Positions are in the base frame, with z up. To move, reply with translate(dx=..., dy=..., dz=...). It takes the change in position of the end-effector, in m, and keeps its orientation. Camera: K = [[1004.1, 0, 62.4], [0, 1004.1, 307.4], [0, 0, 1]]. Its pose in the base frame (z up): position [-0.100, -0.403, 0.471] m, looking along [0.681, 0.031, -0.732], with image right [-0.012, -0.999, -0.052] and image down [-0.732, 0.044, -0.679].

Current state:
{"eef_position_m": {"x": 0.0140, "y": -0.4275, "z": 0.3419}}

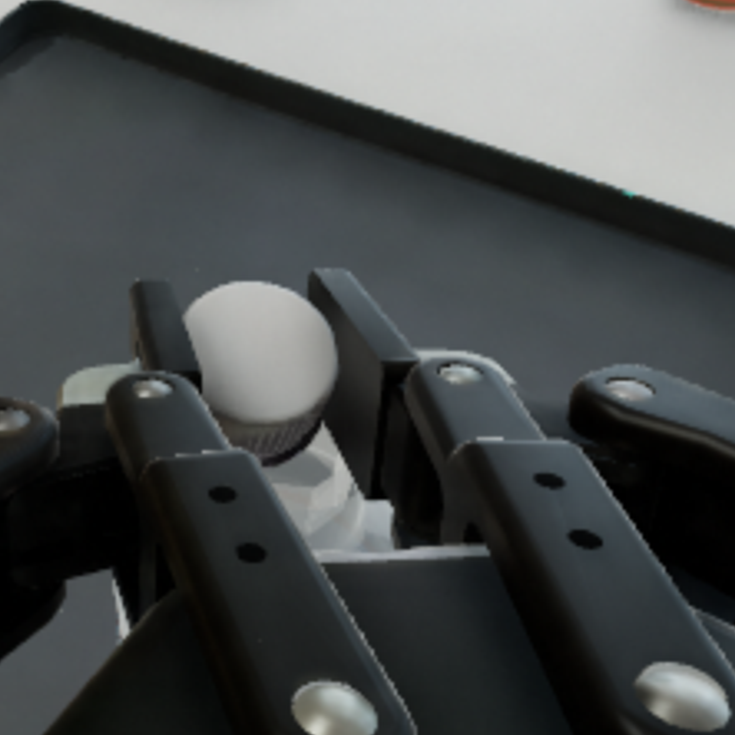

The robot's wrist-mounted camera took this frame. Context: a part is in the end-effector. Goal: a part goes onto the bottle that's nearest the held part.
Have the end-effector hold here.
translate(dx=0.0000, dy=0.0000, dz=0.0000)
